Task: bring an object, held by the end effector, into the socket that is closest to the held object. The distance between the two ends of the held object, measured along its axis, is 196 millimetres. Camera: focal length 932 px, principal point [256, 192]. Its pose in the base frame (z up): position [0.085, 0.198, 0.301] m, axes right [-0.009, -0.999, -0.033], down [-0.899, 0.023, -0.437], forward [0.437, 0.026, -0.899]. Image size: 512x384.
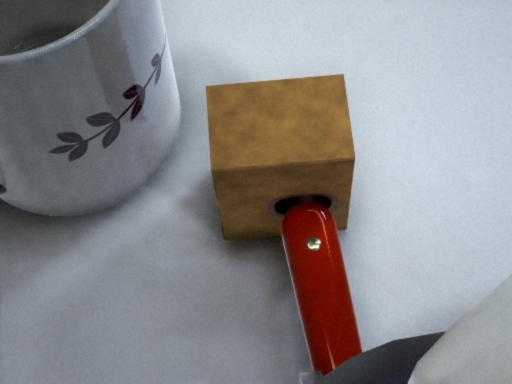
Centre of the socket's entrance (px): [302, 205]
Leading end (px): [303, 205]
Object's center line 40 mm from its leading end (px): [328, 320]
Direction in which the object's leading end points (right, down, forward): [-0.17, -0.88, 0.45]

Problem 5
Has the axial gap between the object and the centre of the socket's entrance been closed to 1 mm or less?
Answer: Yes
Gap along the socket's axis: 0.1 mm
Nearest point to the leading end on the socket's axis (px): [303, 205]

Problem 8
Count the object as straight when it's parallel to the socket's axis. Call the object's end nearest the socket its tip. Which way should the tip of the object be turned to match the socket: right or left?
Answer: Right

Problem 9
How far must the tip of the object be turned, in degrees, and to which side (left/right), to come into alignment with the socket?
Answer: 6 degrees, right

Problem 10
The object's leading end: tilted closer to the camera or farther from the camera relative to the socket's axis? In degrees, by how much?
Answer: 0 degrees

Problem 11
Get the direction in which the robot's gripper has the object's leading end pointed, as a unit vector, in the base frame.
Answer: [0.99, 0.16, -0.01]

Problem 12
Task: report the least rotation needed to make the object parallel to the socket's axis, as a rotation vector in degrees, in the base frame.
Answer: [0, -1, -6]

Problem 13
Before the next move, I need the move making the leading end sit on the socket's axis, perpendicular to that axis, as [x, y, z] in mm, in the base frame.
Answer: [0.0, 0.1, 0.1]
